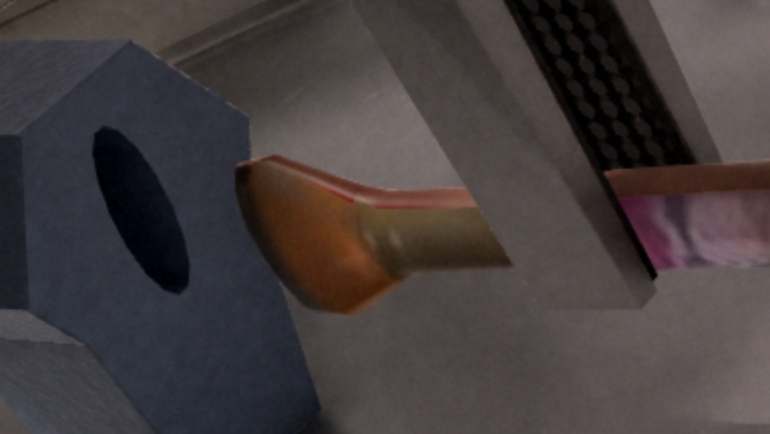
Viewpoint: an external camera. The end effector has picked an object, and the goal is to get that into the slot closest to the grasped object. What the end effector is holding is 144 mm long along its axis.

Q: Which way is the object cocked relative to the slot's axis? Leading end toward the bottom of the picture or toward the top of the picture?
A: down
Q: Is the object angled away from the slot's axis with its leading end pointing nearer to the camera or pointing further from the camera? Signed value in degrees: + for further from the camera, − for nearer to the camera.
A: 1
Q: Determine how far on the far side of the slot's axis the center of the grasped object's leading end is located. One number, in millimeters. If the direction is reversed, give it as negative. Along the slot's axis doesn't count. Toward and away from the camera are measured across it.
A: -1.4
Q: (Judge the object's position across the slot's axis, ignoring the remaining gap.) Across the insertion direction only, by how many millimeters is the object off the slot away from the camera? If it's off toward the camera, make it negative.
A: -1.4 mm
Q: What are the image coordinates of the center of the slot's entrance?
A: (141, 211)
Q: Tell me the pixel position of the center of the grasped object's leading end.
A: (259, 239)
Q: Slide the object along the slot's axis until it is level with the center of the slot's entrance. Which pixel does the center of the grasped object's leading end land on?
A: (134, 233)
